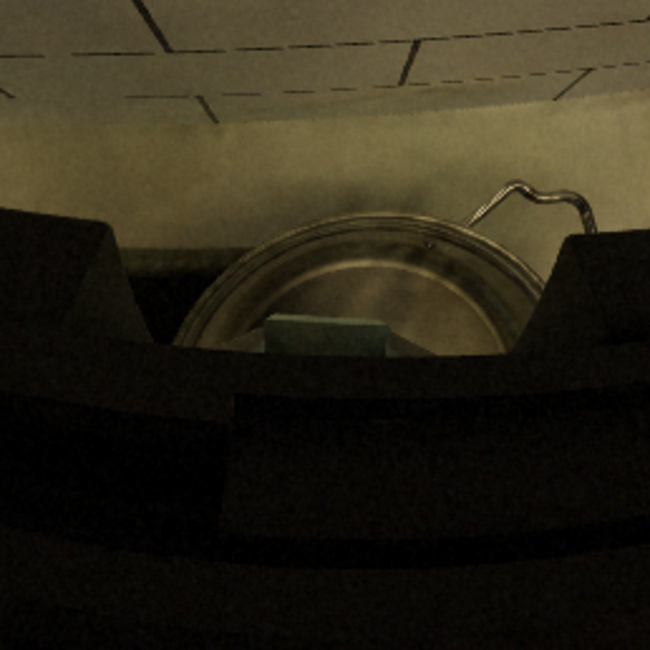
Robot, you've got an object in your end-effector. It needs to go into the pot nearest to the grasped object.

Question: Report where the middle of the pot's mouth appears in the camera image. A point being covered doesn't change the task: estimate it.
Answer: x=378, y=418

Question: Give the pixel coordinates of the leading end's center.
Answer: x=324, y=367

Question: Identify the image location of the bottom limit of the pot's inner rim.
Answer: x=377, y=600

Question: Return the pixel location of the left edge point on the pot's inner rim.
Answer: x=166, y=412

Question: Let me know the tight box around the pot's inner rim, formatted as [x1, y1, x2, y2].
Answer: [168, 218, 582, 599]

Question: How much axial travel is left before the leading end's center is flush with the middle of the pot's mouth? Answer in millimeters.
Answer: Unclear from nearly end-on: probably 0 to 17 mm. A look from the side would settle it.

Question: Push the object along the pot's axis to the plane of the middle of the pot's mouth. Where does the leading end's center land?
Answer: x=324, y=364

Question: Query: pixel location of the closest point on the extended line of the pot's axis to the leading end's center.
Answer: x=380, y=424

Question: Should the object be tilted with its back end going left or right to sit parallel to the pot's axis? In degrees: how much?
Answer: Can't tell exactly from this view: probably between 24° left and 6° right. A closer look or another angle would help.

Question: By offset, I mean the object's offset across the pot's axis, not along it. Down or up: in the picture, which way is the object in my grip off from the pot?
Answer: up

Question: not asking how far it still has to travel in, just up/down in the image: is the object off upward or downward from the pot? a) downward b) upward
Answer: b

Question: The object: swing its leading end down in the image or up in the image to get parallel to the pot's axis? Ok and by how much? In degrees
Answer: Can't tell exactly from this view: probably between 20° up and 9° down. I'd look again from closer, or from another side.
